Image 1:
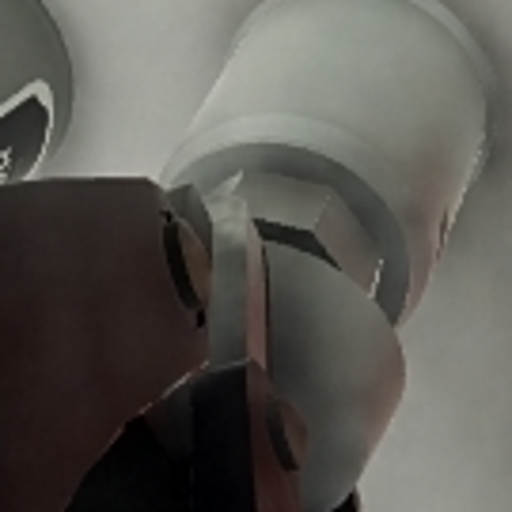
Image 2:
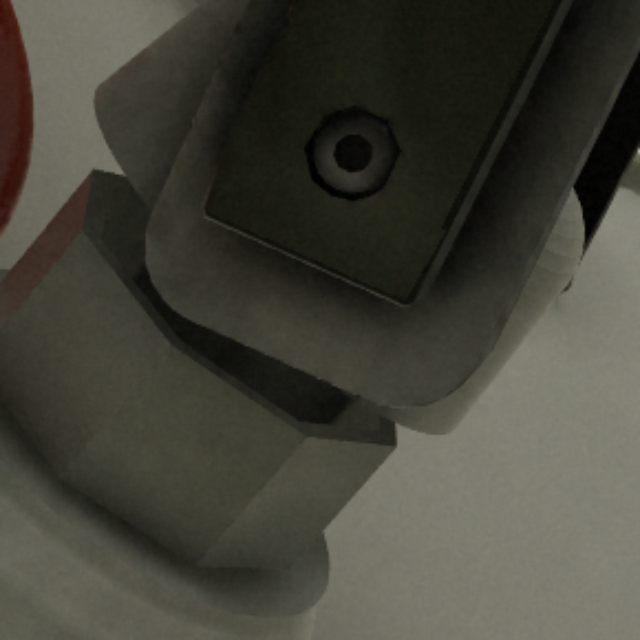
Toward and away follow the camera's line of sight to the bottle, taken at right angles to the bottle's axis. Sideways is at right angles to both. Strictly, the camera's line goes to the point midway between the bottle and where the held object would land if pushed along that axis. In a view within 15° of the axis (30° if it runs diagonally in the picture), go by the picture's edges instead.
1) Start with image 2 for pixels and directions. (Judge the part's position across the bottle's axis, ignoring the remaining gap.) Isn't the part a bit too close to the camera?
No
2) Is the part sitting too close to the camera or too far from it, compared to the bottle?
Too far
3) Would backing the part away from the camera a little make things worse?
Yes
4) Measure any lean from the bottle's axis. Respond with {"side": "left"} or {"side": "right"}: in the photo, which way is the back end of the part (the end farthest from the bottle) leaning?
{"side": "right"}
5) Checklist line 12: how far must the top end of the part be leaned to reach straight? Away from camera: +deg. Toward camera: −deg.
-4°
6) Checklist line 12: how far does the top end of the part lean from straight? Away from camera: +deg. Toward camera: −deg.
4°
